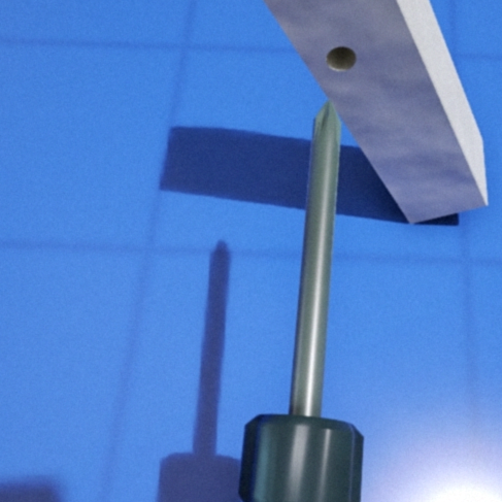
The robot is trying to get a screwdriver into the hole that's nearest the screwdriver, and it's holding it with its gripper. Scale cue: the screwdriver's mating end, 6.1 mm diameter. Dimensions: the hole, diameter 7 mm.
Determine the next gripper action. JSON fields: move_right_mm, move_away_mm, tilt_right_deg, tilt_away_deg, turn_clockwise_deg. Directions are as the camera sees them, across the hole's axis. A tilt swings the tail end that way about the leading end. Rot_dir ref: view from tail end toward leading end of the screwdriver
{"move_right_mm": 2.3, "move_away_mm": 2.8, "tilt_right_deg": 1, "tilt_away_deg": -8, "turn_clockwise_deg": 0}
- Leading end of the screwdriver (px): x=328, y=102
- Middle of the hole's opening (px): x=341, y=59
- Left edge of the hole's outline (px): x=326, y=59
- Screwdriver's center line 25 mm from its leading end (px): x=321, y=206
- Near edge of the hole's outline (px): x=341, y=46
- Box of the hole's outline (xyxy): [326, 46, 356, 71]
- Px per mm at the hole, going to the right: 4.3
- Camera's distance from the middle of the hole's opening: 14.6 cm
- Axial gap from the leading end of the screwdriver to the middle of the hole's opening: 16 mm
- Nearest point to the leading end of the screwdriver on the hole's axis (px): x=338, y=111
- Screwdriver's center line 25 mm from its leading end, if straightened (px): x=323, y=197
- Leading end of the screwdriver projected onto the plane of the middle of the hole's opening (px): x=331, y=49
